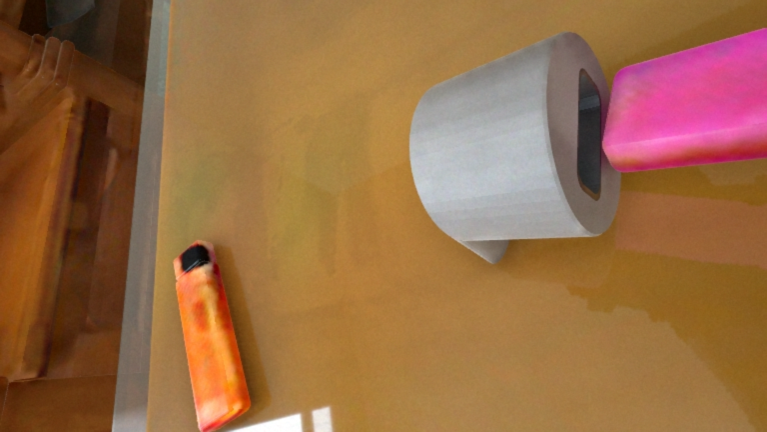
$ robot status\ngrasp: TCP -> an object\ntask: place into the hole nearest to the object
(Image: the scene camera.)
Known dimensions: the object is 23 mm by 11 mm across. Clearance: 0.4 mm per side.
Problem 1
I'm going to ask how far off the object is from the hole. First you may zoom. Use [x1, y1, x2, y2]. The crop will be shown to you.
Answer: [457, 0, 767, 310]
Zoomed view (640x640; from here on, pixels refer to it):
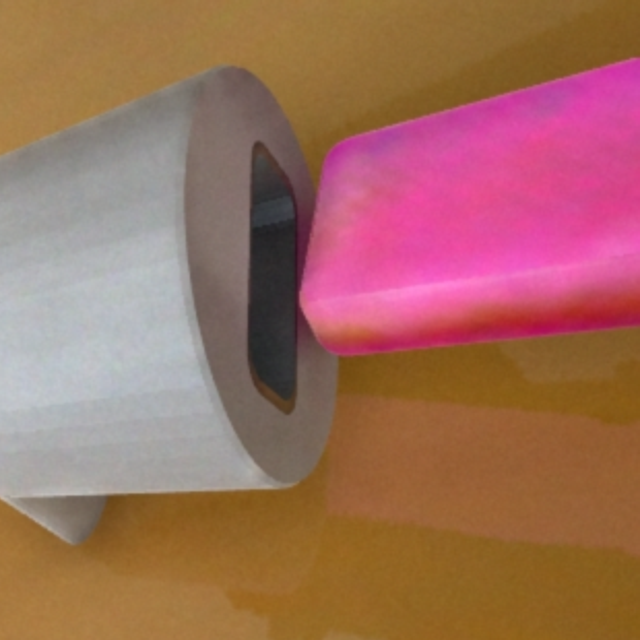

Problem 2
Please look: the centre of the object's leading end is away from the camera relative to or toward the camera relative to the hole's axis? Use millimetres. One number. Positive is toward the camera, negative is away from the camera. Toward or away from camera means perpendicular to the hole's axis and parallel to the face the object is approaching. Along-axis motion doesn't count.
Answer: -9.0

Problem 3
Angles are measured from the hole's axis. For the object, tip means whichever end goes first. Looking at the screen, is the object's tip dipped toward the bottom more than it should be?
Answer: No

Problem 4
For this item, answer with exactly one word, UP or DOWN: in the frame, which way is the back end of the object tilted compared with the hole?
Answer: DOWN

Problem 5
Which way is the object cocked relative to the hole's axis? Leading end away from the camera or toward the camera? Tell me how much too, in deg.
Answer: 1° away

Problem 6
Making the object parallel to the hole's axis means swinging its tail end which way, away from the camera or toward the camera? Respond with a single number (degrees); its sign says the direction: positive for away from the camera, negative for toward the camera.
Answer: 1

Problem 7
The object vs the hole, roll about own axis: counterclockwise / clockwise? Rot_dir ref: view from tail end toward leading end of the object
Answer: Clockwise

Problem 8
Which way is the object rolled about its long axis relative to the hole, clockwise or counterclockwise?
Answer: Clockwise

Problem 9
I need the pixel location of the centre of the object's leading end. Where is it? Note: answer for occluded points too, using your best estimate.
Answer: [319, 250]

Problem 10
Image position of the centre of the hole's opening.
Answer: [274, 277]

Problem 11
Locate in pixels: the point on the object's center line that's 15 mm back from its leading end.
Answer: [504, 215]

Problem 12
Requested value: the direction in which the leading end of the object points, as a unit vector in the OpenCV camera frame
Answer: [-0.68, 0.03, 0.73]

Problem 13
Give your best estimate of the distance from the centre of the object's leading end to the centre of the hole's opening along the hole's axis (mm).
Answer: 1.9

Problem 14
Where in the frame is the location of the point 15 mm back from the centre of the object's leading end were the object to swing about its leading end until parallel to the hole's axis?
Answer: [503, 208]

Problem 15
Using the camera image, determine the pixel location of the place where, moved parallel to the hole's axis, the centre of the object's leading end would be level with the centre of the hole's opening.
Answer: [299, 255]

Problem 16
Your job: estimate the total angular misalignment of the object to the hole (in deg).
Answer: 3
